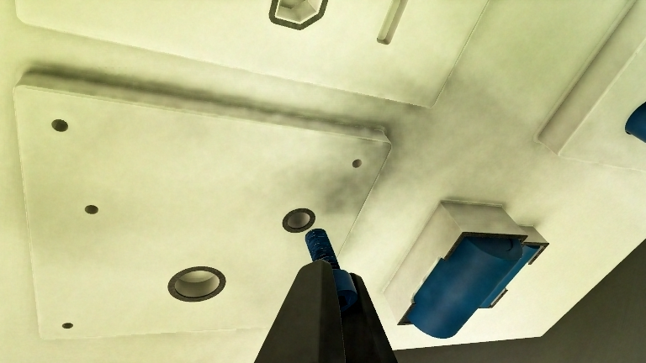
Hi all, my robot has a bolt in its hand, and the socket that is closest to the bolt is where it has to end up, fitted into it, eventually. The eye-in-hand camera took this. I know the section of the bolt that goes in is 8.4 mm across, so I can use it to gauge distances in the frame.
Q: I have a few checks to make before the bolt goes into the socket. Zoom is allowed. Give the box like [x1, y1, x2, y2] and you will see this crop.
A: [260, 180, 360, 280]
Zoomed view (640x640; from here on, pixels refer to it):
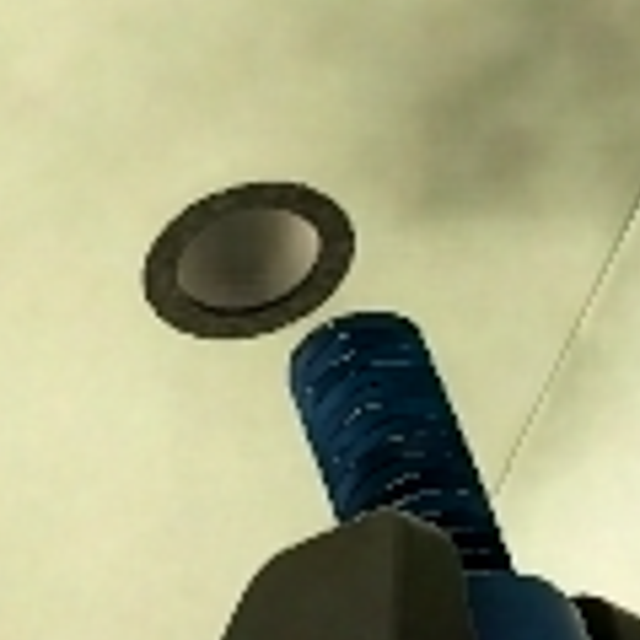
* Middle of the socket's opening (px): [249, 263]
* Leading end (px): [353, 355]
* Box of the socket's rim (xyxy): [177, 208, 321, 316]
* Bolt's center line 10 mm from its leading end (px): [401, 488]
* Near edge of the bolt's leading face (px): [338, 308]
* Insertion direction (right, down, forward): [-0.27, -0.62, 0.74]
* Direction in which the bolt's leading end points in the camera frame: [-0.27, -0.62, 0.73]
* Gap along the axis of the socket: 10 mm
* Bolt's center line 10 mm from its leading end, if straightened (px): [400, 487]
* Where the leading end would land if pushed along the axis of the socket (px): [313, 239]
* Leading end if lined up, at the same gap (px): [287, 380]
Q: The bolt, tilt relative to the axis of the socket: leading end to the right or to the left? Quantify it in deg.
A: 0°
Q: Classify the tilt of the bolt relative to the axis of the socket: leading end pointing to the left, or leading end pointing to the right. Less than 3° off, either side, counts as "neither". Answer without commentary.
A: neither
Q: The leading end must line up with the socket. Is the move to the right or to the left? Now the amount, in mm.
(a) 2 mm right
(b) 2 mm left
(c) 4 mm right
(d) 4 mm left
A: d
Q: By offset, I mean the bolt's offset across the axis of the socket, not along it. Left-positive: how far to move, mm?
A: 4 mm
